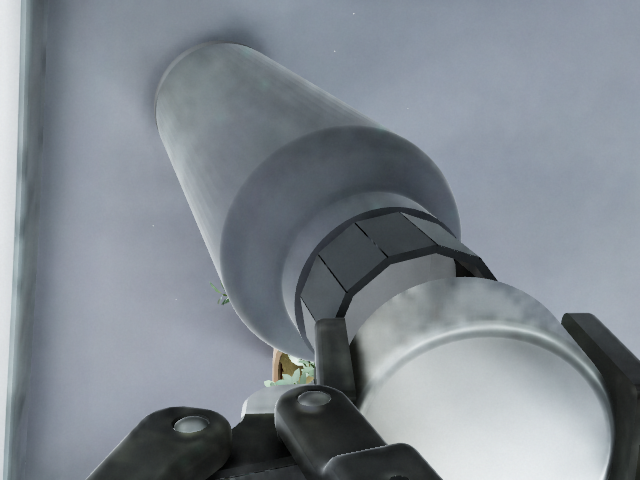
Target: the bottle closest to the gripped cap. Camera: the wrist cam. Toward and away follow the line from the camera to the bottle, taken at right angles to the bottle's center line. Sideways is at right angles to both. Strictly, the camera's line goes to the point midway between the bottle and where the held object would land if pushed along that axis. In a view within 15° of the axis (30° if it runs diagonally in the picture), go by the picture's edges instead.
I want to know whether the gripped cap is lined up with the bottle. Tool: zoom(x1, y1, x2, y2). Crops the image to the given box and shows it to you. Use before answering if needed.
zoom(240, 90, 620, 470)
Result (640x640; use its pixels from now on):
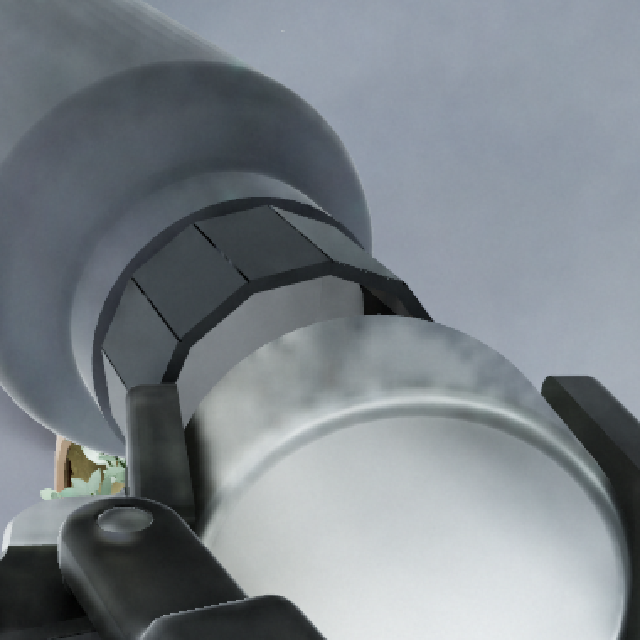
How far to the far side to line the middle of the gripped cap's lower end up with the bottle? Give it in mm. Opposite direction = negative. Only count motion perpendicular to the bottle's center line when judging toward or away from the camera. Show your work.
Leading end at (366,503), bottle at (304,415)
Gap along the axis ≈ 14.6 mm
Pushed straight on, it lands at (319,446)
Its miss has a component of 33.4 px to the far side
Scale that way ≈ 6.02 px/mm
Offset = 33.4 / 6.02 = 5.5 mm
Answer: -5.5
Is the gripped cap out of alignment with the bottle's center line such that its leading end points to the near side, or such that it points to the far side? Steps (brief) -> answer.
Leading end at (366,503)
20 mm back along its center line: (398,588)
If it were straight, that would be at (447,599)
The difference has a component of 33.4 px to the near side
At about 6.7 px/mm, that's 33.4 / 6.7 = 5.0 mm
Its tail end leans asin(5.0 / 20) = 14° that way, so its leading end points to the far side
Answer: far side
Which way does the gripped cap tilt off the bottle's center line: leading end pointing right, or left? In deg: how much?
9° right
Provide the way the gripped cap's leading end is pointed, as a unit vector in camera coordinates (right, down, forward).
[0.00, -0.27, 0.96]
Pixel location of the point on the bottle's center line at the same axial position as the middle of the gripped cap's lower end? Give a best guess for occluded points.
(351,470)
